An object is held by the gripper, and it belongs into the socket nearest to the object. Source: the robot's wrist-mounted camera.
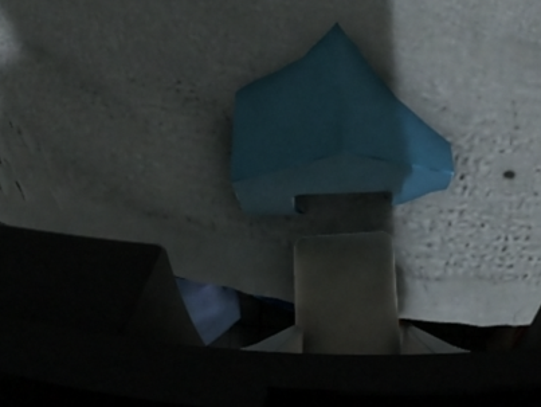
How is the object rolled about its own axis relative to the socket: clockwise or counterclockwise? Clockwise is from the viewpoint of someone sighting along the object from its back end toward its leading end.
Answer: Counterclockwise
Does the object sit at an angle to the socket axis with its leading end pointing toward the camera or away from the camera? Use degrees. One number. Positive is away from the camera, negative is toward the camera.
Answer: 0
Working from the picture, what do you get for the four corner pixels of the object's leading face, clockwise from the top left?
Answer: [294, 234], [389, 227], [391, 241], [303, 248]
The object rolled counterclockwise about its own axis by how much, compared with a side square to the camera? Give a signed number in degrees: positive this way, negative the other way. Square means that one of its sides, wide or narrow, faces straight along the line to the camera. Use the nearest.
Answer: 6
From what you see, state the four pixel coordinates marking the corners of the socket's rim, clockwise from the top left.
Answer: [290, 194], [394, 190], [390, 210], [294, 214]
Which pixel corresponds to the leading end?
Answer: [344, 238]
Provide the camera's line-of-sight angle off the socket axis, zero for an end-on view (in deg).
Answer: 69°
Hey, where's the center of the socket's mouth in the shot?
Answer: [342, 203]
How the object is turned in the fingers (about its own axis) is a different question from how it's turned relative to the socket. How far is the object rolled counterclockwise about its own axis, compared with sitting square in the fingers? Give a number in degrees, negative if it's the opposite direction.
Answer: 7
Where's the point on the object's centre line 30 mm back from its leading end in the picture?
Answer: [349, 348]
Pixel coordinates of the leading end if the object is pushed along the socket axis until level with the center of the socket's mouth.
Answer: [342, 198]
